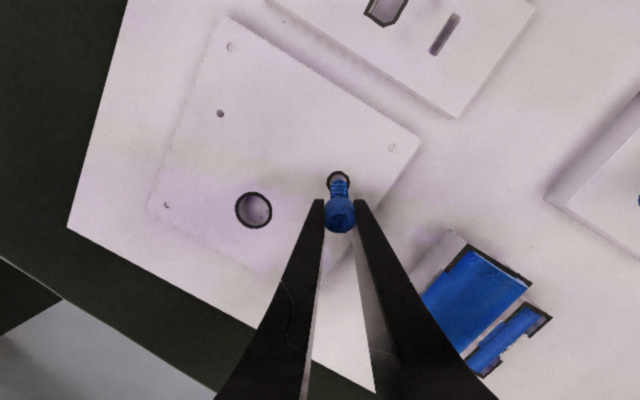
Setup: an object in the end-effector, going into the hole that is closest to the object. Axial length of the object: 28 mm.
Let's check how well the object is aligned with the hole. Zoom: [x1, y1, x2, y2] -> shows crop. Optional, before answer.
[280, 150, 380, 250]
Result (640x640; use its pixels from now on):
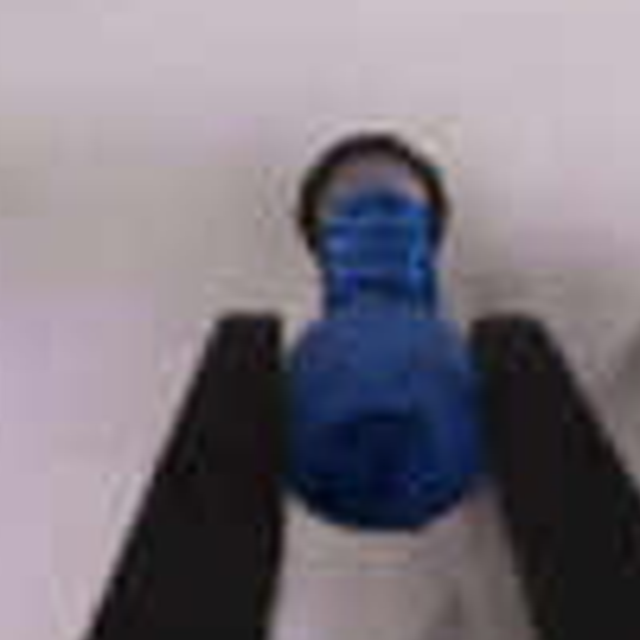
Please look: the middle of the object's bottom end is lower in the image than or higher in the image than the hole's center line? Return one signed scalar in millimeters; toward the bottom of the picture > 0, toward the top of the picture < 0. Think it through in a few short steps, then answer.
Leading end at (377, 232), hole at (371, 212)
Gap along the axis ≈ 8.0 mm
Pushed straight in, it lands at (377, 212)
Its miss has a component of 0.2 px toward the bottom of the picture
Scale that way ≈ 12.1 px/mm
Offset = 0.2 / 12.1 = 0.0 mm
Final answer: 0.0
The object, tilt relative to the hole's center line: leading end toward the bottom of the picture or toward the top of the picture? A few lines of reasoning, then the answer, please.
Leading end at (377, 232)
20 mm back along its center line: (380, 380)
If it were straight, that would be at (377, 295)
The difference has a component of 88.6 px toward the bottom of the picture
At about 15.12 px/mm, that's 88.6 / 15.12 = 5.9 mm
Its back end leans asin(5.9 / 20) = 17° that way, so its leading end points toward the top of the picture
Final answer: Up
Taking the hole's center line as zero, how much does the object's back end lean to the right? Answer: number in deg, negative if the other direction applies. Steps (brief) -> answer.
Leading end at (377, 232)
20 mm back along its center line: (380, 380)
If it were straight, that would be at (377, 295)
The difference has a component of 4.6 px to the right
At about 15.75 px/mm, that's 4.6 / 15.75 = 0.3 mm
Its back end leans asin(0.3 / 20) = 1° that way, so its leading end points to the left
Final answer: 1
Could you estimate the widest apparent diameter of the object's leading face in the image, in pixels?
108
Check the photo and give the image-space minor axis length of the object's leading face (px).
94
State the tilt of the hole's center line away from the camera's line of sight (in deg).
11
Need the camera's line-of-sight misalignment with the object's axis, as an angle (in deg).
29
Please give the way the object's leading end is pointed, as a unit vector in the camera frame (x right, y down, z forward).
[0.06, -0.53, 0.85]
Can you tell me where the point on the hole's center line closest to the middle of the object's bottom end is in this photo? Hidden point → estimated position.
(371, 232)
